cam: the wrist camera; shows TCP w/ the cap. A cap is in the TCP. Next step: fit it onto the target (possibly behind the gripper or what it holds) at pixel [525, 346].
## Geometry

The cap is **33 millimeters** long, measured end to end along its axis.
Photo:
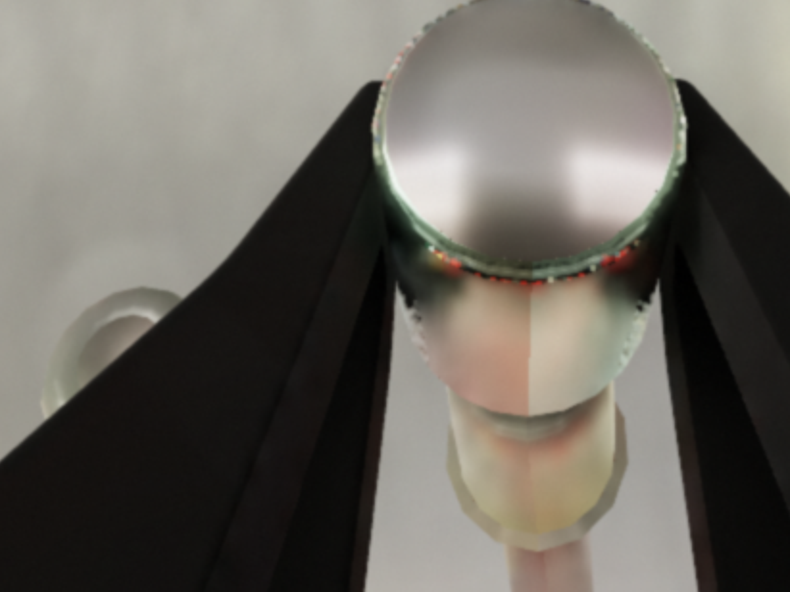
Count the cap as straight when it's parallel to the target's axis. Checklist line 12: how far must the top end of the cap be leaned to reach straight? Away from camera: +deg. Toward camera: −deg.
8°
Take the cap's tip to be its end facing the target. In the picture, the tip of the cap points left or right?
left
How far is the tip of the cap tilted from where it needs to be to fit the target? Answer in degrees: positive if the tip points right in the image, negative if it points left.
-3°
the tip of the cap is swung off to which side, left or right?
left
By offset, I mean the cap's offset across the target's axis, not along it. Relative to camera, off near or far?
Near
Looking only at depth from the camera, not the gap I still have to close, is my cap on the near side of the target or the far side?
It's on the near side.
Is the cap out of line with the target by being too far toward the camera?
Yes
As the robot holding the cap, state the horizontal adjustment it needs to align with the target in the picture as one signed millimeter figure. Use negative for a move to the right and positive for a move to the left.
+1 mm
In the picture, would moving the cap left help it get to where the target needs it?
Yes
